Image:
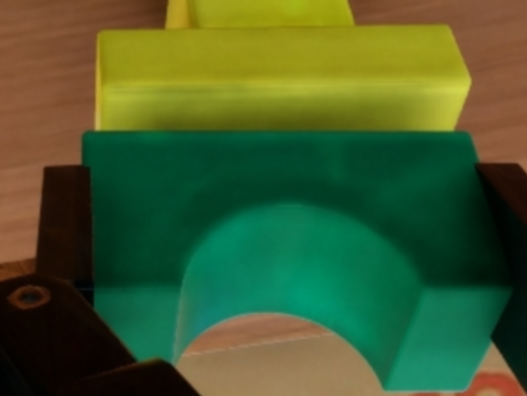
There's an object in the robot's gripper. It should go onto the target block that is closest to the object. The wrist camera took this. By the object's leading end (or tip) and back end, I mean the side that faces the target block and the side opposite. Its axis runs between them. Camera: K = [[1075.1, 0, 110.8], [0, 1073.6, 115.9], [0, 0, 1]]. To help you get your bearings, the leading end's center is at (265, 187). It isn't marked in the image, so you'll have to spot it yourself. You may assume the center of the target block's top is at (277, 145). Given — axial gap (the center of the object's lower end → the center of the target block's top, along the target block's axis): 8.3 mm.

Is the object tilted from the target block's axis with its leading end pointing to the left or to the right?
right
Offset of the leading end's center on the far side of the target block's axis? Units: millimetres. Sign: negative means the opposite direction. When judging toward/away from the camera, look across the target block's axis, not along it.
0.3
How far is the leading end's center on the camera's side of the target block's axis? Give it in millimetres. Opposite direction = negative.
-0.3
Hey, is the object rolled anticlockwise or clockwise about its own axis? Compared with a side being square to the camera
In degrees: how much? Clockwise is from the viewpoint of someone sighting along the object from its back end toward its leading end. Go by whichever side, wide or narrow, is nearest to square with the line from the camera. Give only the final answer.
clockwise, 12.6 degrees
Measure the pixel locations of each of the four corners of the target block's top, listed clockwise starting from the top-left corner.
(99, 87), (477, 80), (433, 195), (96, 203)
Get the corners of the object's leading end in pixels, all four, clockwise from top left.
(81, 127), (471, 128), (427, 240), (81, 240)
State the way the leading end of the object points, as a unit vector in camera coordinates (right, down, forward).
[-0.02, -0.73, 0.69]
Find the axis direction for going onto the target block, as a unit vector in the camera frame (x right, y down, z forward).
[-0.05, -0.73, 0.69]
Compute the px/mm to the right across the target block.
6.0
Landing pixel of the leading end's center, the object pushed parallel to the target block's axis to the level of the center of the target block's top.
(258, 149)
